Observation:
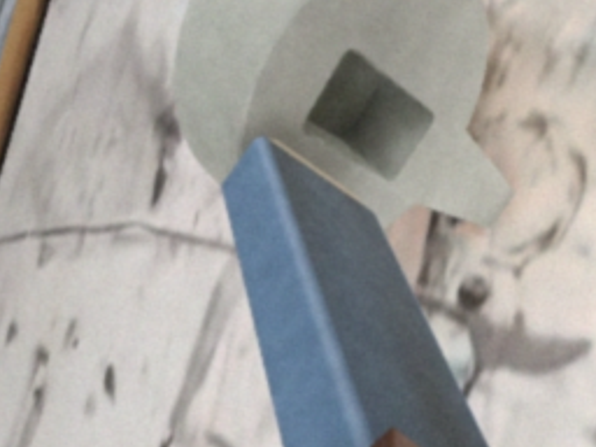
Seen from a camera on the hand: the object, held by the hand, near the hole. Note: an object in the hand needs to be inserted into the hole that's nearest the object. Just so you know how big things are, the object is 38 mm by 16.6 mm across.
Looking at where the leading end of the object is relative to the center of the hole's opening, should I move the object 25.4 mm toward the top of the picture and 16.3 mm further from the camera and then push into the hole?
No. Tilt the object's rear end 12 deg toward the top of the picture and 20 deg further from the camera, pivoting on its leading end. Then make that move, and slide it straight in.

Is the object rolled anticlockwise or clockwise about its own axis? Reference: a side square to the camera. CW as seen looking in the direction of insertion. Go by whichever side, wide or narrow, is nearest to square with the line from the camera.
Anticlockwise
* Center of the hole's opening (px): (373, 122)
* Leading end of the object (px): (298, 192)
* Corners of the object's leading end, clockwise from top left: (265, 132), (364, 201), (326, 243), (227, 183)
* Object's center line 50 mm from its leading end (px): (348, 327)
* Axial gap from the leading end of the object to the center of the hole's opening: 8.3 mm
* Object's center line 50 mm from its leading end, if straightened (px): (429, 317)
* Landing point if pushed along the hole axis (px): (280, 175)
